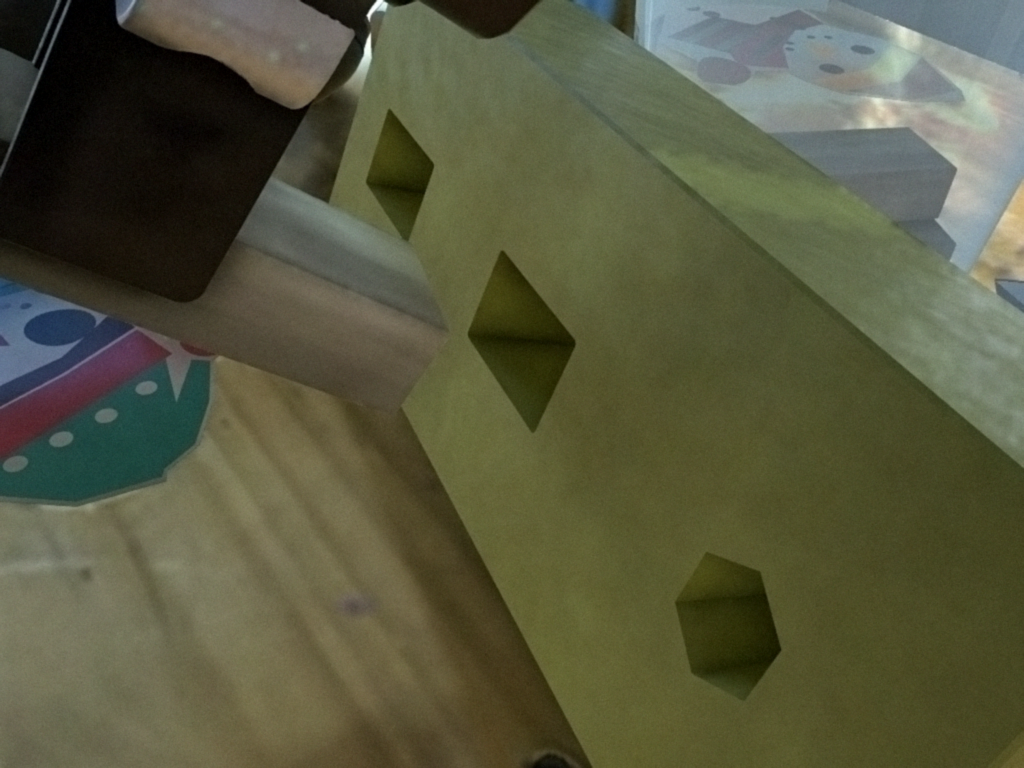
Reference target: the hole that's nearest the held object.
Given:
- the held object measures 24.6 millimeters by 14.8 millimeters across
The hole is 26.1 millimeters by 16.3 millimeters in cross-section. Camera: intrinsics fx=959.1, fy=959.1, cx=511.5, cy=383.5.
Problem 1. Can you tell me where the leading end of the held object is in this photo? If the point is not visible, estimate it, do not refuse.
(404, 326)
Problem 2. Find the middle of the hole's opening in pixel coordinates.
(516, 338)
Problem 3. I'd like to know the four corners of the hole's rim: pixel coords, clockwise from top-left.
(501, 248), (577, 342), (533, 435), (466, 334)
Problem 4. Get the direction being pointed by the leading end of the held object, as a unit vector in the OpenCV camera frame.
[0.78, 0.32, 0.54]
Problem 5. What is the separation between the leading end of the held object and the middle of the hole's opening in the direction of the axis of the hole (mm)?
19 mm
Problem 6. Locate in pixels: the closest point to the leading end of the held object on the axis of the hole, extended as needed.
(404, 327)
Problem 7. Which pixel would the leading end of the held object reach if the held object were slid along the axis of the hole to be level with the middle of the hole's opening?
(516, 337)
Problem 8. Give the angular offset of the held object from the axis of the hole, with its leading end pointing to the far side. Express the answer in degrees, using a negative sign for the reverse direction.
1.1
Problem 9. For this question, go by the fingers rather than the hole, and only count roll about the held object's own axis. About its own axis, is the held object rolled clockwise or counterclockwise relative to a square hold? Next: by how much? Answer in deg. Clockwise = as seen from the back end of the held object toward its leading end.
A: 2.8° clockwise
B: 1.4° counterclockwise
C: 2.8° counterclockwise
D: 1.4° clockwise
C
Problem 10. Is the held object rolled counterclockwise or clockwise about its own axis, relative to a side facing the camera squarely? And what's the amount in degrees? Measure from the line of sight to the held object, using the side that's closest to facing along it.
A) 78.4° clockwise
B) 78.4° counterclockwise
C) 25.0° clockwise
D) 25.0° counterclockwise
C
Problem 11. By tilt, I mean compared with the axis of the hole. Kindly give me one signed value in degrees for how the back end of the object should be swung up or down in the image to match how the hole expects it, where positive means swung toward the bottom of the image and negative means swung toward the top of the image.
+15.5°
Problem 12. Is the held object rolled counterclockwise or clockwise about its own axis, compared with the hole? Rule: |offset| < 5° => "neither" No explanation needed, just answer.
neither
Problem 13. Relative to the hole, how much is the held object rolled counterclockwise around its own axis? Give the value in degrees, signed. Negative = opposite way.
-1.4
